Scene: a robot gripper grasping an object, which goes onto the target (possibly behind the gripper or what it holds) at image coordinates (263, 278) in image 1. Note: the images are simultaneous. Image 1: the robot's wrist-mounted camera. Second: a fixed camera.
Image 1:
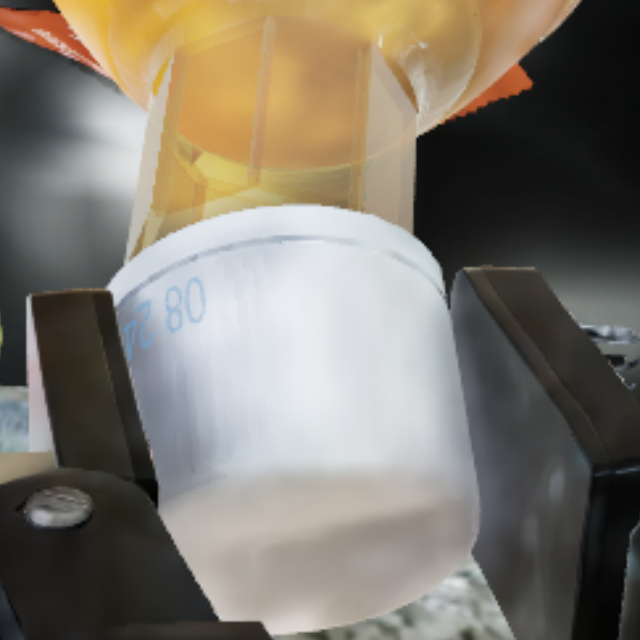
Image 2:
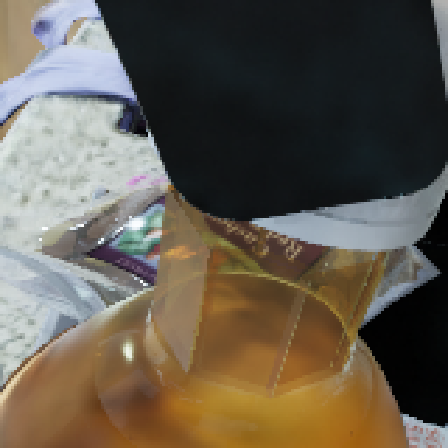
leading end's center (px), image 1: (267, 314)
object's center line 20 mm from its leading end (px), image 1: (294, 510)
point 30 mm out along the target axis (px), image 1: (240, 558)
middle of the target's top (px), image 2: (295, 203)
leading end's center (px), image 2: (303, 170)
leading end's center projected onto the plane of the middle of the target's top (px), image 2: (295, 199)
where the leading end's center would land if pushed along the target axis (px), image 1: (270, 278)
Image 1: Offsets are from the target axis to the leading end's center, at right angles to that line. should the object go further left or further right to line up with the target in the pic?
further left
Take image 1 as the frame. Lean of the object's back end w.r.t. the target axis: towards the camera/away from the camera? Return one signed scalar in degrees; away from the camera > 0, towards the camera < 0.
4
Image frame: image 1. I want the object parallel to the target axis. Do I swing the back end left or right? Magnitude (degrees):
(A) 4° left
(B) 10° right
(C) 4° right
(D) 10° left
D
